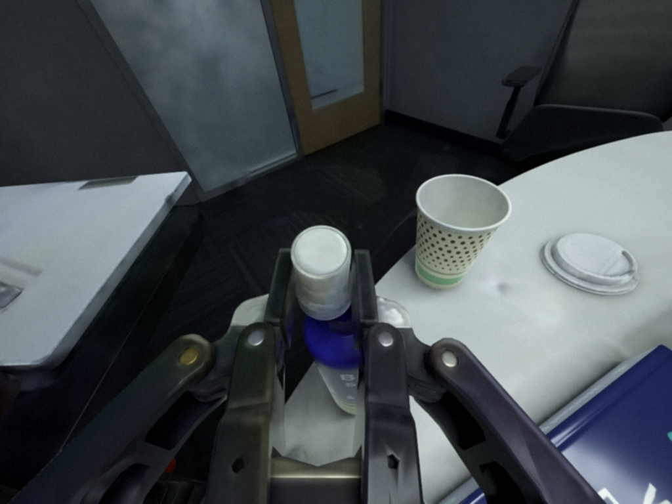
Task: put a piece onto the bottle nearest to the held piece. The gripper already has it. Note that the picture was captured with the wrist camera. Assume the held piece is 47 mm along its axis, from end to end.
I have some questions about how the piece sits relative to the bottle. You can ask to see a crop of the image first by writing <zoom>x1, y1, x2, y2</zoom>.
<zoom>230, 180, 420, 370</zoom>
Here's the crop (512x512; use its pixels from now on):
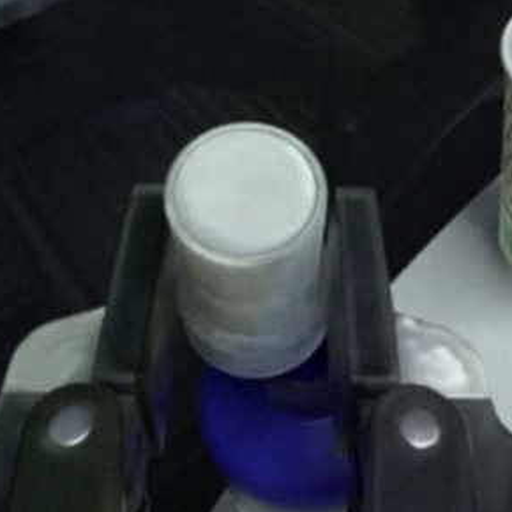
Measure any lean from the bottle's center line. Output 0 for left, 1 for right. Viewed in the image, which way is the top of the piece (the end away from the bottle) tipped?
1
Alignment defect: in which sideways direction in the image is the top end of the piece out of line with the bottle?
Right
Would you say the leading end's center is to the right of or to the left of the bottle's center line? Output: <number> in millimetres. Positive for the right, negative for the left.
-7
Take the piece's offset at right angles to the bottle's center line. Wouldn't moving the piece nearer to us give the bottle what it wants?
Yes
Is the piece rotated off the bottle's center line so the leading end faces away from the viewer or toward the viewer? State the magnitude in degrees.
16° away
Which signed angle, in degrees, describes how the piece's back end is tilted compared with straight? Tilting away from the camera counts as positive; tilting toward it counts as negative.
-16°
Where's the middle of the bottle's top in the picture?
(300, 335)
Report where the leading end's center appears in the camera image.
(255, 303)
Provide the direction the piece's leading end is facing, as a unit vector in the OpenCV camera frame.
[-0.01, 0.46, 0.89]
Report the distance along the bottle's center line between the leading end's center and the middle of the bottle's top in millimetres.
7 mm
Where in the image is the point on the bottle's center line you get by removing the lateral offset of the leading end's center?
(296, 315)
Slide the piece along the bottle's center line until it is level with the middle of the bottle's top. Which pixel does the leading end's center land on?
(261, 323)
